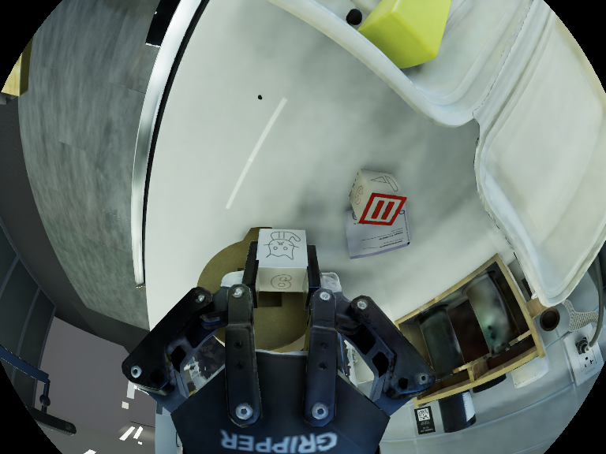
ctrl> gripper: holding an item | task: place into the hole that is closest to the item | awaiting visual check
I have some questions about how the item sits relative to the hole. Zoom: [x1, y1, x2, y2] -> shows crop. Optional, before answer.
[210, 190, 390, 370]
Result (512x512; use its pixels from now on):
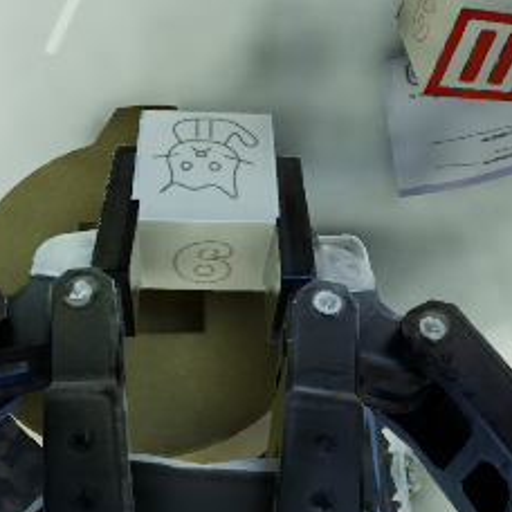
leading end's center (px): (201, 237)
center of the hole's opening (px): (137, 275)
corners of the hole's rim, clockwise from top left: (79, 222), (201, 219), (205, 332), (68, 334)
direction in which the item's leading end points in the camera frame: [-0.10, 0.69, 0.72]
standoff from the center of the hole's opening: 11 mm
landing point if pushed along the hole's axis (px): (203, 259)
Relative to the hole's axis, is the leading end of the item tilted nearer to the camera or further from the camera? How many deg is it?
further, 1°
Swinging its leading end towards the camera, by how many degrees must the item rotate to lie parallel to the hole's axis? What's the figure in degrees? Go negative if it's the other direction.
1
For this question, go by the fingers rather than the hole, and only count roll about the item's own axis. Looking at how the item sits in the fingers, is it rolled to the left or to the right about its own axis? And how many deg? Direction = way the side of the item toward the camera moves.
right, 1°
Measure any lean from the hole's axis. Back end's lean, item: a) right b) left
a
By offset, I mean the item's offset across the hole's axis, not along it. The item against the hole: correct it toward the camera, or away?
toward the camera
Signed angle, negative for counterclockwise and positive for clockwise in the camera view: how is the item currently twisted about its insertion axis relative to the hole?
2°
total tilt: 4°
